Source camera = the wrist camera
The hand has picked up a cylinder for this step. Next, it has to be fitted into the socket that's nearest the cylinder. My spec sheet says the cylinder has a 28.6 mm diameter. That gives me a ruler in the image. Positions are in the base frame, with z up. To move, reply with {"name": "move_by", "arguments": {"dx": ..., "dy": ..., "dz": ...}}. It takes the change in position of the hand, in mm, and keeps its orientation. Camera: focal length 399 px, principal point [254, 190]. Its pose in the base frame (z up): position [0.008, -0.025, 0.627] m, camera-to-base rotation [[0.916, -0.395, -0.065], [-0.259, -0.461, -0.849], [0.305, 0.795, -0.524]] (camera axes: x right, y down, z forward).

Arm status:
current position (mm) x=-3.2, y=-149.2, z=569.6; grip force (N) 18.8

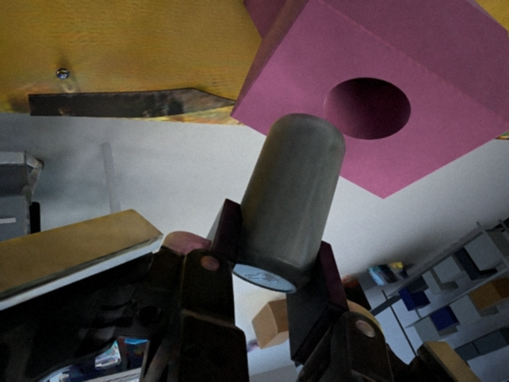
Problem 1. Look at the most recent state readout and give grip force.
18.8 N
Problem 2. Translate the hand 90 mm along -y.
{"name": "move_by", "arguments": {"dx": 0.0, "dy": -90.0, "dz": 0.0}}
